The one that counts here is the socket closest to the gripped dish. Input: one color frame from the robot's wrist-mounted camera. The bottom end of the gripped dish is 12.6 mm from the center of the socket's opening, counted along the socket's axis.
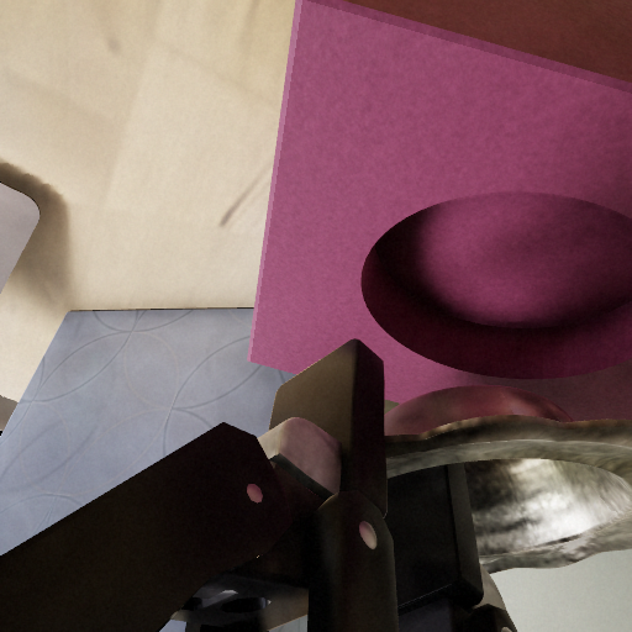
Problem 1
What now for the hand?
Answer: Swing the gripped dish's tail end 13° left, pivoting on its leading end. Move the gripped dish 7.6 mm right and 31.2 mm toward the camera. Then push it straight in.
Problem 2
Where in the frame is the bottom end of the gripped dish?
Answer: (463, 422)
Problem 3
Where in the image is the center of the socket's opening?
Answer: (510, 303)
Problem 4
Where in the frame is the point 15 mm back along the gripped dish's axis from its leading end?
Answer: (473, 484)
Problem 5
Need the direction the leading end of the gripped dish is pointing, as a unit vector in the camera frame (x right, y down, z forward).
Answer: [-0.01, -0.81, 0.58]
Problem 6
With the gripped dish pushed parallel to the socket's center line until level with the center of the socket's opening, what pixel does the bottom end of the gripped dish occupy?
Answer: (467, 375)
